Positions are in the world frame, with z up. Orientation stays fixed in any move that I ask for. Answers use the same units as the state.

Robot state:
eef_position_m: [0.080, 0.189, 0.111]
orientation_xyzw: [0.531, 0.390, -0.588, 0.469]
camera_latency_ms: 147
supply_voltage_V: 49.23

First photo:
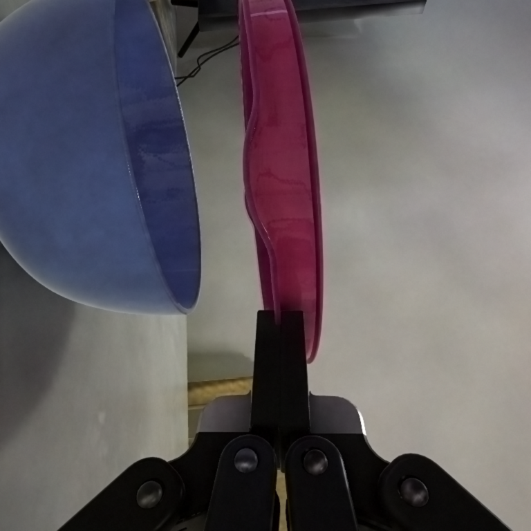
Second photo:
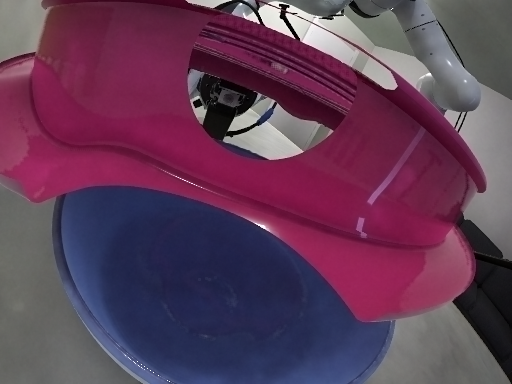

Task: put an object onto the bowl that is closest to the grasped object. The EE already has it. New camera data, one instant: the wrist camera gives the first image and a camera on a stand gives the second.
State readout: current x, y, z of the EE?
[0.080, 0.189, 0.111]
